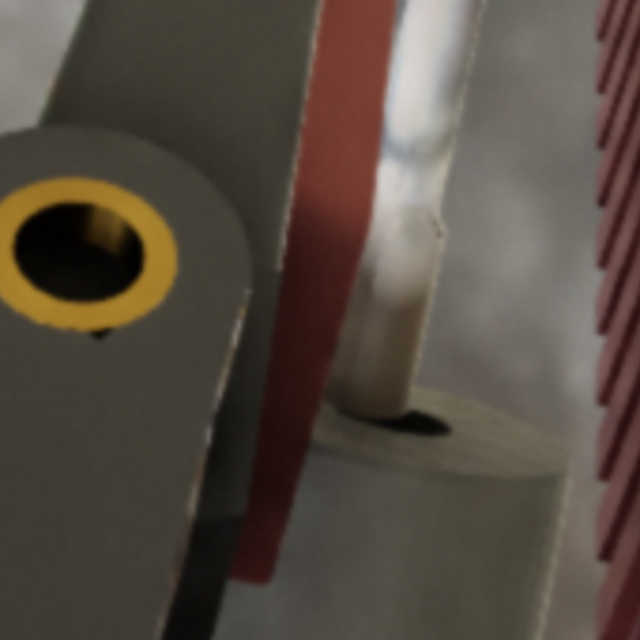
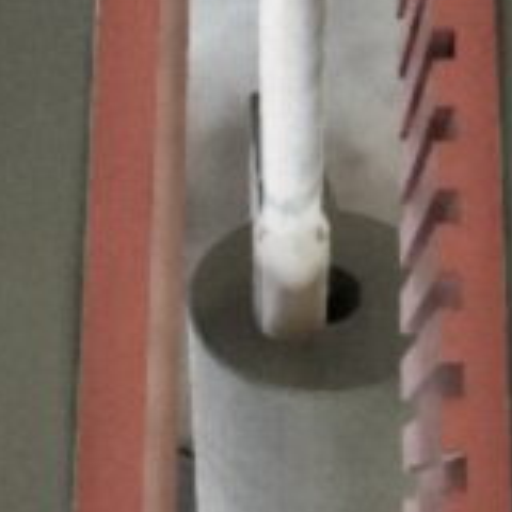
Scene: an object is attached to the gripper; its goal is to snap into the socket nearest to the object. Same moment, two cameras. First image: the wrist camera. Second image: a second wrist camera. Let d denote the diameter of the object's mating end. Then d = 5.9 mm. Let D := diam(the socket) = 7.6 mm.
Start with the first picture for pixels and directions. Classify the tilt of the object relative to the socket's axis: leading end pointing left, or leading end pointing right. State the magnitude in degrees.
1° left
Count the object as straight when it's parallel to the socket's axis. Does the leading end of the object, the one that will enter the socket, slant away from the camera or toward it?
away
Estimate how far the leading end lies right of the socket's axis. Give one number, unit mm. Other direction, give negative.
-2
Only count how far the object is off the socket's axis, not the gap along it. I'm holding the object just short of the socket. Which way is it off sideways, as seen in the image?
Left.
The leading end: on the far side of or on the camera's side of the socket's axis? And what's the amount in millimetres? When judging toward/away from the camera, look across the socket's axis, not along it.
5 mm to the camera's side
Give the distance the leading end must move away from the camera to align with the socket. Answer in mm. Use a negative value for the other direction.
5
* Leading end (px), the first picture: [360, 398]
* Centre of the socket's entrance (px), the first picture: [392, 417]
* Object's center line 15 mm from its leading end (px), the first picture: [412, 158]
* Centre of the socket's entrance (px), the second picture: [319, 293]
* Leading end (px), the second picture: [290, 314]
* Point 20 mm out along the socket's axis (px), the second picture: [324, 110]
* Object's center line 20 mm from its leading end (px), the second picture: [292, 148]
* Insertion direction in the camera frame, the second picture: [-0.01, 0.80, 0.60]
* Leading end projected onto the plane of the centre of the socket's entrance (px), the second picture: [290, 328]
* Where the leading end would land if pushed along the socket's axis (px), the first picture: [355, 425]
